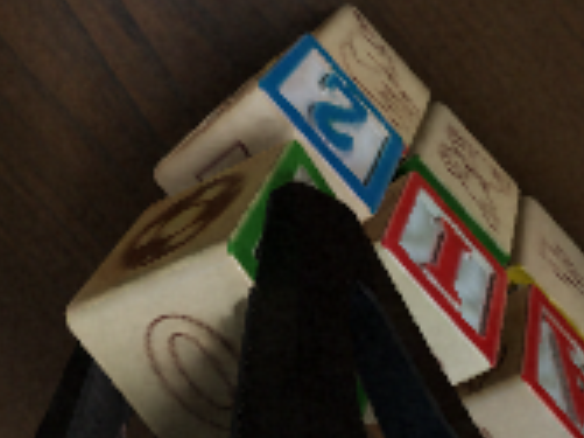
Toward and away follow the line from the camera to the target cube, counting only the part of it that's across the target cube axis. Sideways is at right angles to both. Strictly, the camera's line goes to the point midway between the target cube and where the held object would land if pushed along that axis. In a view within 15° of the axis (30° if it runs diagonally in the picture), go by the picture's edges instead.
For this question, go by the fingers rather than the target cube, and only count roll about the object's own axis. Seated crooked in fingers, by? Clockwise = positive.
+2°
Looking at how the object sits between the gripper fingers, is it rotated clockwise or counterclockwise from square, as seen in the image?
Clockwise
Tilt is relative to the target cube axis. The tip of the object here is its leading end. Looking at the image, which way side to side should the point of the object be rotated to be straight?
Right
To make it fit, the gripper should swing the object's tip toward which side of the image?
Right
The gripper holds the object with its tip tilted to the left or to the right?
The tip is tilted to the left.
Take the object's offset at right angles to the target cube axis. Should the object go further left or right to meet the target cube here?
left
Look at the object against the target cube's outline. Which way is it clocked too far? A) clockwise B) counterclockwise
A
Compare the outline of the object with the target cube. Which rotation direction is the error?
Clockwise
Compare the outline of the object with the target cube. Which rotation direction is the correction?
Counterclockwise
